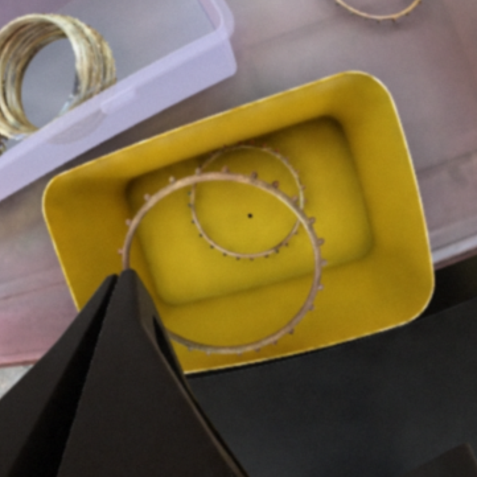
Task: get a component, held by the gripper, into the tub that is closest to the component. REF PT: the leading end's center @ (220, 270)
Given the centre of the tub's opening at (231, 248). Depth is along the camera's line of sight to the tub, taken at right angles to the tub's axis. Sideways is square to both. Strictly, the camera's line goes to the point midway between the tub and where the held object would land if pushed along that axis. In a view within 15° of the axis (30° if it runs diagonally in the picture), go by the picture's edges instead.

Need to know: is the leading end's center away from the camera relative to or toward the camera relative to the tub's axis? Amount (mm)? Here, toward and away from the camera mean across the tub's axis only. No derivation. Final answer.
away, 1.7 mm
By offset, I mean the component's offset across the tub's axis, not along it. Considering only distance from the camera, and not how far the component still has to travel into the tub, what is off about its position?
It is too far from the camera
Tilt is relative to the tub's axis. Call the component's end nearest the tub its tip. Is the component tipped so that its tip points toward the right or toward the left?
Its tip points toward the left.
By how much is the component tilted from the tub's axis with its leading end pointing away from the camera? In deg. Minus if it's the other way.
-7.1
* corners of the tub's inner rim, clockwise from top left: (38, 186), (376, 65), (433, 311), (106, 378)
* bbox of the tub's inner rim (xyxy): [38, 65, 433, 378]
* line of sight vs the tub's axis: 15.5°
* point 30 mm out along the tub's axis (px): (215, 277)
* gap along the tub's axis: 18.8 mm
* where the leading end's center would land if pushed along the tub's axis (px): (229, 253)
